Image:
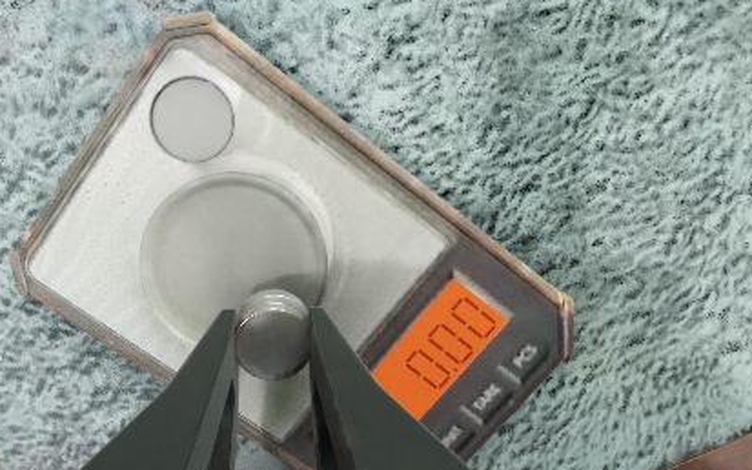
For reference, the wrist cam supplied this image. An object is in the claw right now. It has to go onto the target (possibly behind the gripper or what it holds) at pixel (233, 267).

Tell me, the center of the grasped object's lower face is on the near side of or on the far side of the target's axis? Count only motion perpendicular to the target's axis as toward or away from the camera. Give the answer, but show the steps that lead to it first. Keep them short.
Leading end at (273, 322), target at (233, 267)
Gap along the axis ≈ 8.9 mm
Pushed straight on, it lands at (273, 308)
Its miss has a component of 35.6 px to the far side
Scale that way ≈ 3.91 px/mm
Offset = 35.6 / 3.91 = 9.1 mm
Answer: Far side
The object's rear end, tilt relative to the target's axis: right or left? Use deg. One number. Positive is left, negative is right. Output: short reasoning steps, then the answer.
Leading end at (273, 322)
10 mm back along its center line: (272, 344)
If it were straight, that would be at (272, 341)
The difference has a component of 0.5 px right
At about 4.77 px/mm, that's 0.5 / 4.77 = 0.1 mm
Its rear end leans asin(0.1 / 10) = 1° that way, so its leading end points left
Answer: -1
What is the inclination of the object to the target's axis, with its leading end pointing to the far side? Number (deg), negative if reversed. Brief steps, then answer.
If it were straight, the object would be seen about 23° from end-on
It's seen about 26° from end-on
Its rear end leans 26 - 23 = 3° to the far side, so its leading end points to the near side
Answer: -3
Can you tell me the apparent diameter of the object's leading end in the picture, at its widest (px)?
74
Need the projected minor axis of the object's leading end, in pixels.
67
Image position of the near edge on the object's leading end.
(278, 288)
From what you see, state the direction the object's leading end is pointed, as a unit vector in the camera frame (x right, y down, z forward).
[-0.01, -0.28, 0.96]
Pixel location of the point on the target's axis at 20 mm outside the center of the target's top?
(225, 295)
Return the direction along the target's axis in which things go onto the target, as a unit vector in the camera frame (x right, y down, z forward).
[-0.01, -0.22, 0.98]
